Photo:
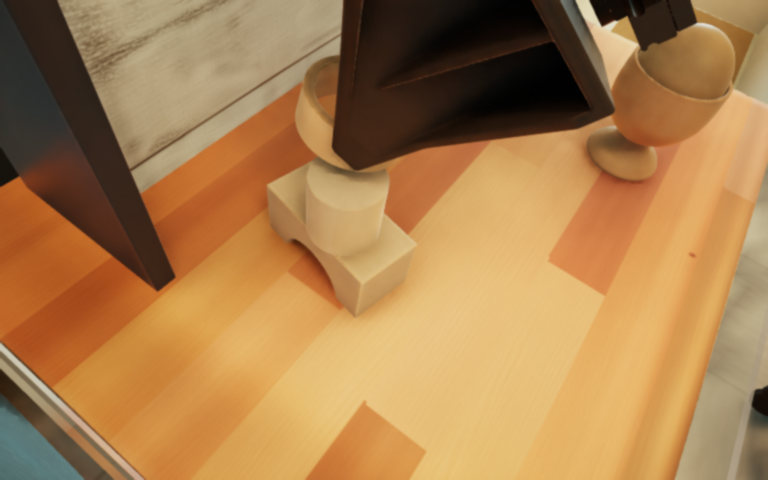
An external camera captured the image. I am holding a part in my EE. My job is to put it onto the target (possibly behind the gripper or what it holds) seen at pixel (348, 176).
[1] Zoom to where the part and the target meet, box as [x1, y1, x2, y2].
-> [260, 30, 470, 240]
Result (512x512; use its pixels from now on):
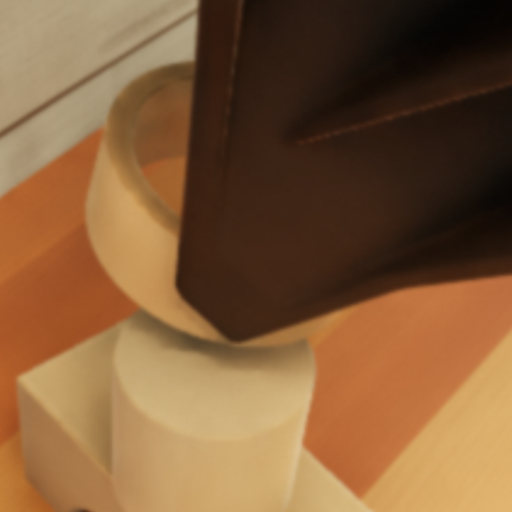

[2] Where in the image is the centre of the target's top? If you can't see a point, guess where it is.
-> (215,358)

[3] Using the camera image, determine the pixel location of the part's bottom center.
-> (223,239)

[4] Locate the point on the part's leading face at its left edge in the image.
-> (86,201)

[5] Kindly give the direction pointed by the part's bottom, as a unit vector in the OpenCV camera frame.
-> [-0.32, 0.52, 0.79]

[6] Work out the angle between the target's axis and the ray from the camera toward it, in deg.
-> 43

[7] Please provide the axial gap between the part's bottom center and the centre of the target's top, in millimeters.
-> 7.0

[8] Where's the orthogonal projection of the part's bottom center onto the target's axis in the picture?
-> (219,323)

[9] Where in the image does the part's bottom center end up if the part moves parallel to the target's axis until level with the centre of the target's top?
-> (219,274)

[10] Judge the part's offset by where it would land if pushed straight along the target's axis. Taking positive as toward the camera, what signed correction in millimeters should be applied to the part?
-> +16.9 mm

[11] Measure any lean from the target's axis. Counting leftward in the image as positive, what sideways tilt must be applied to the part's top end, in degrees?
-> 11°

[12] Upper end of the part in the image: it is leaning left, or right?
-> right

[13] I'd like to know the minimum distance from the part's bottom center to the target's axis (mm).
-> 16.9
